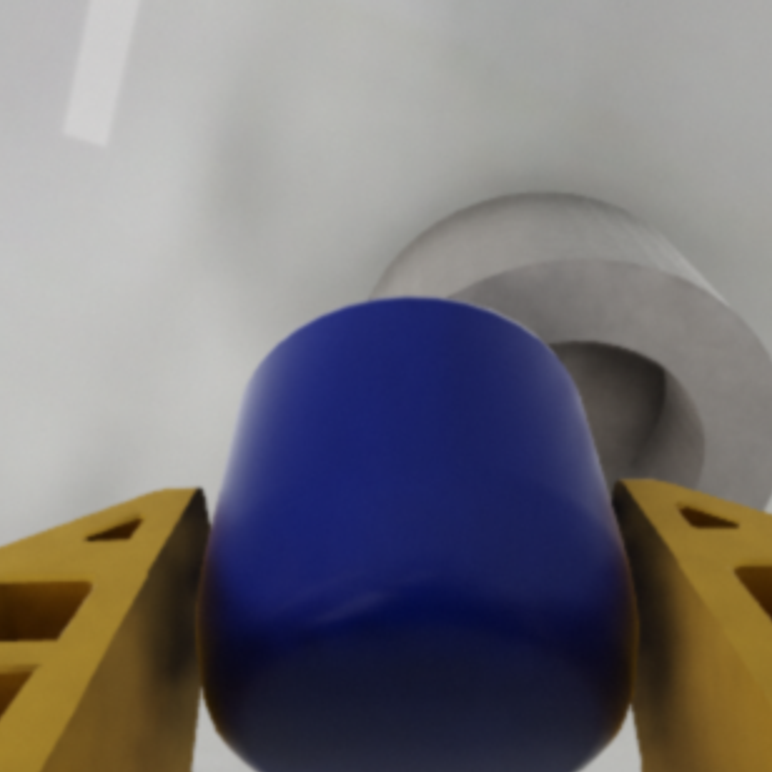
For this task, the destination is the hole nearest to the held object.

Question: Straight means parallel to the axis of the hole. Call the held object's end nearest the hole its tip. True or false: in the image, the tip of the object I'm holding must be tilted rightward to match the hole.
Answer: False
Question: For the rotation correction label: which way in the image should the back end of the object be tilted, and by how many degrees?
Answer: Right, 2.8°
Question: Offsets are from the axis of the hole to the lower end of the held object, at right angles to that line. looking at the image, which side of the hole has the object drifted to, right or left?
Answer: left
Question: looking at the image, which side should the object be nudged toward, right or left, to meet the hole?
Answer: right
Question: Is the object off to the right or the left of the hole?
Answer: It's off to the left.
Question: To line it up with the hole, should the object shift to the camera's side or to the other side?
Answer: the other side
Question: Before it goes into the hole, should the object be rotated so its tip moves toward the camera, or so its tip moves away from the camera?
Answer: It should be rotated so its tip moves away from the camera.
